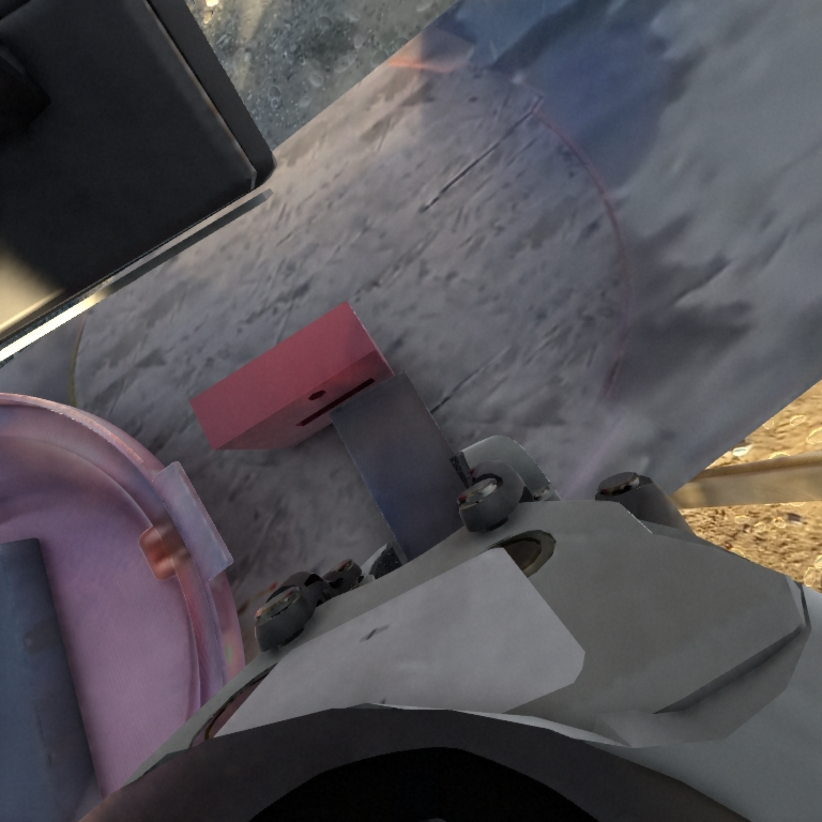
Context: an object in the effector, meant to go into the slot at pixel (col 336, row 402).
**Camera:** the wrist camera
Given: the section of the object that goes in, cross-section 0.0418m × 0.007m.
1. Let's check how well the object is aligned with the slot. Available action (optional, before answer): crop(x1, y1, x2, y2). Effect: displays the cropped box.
crop(240, 240, 590, 590)
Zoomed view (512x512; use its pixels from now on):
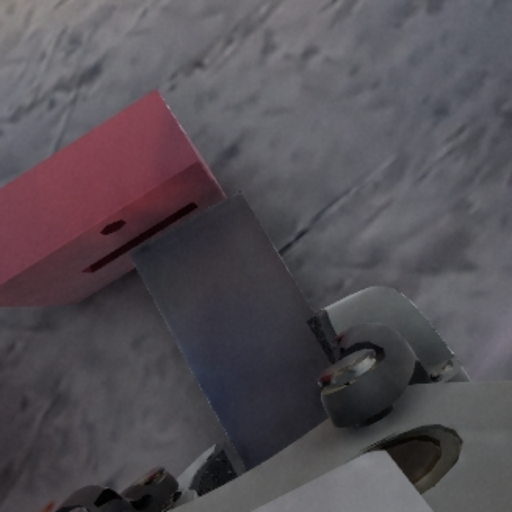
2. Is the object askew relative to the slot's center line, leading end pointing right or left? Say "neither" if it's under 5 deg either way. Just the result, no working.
neither
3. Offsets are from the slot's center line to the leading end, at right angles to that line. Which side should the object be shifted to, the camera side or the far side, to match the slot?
The far side, 3.1 mm.
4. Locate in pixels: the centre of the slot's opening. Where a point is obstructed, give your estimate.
(140, 238)
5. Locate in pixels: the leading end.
(185, 221)
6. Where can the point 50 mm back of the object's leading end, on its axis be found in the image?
(261, 357)
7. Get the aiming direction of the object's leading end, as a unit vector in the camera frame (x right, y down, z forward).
[-0.50, -0.85, 0.14]
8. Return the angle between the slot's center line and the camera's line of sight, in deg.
73 deg
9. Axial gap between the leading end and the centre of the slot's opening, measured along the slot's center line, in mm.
3.1 mm
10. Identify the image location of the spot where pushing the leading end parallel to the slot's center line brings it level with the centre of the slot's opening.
(180, 213)
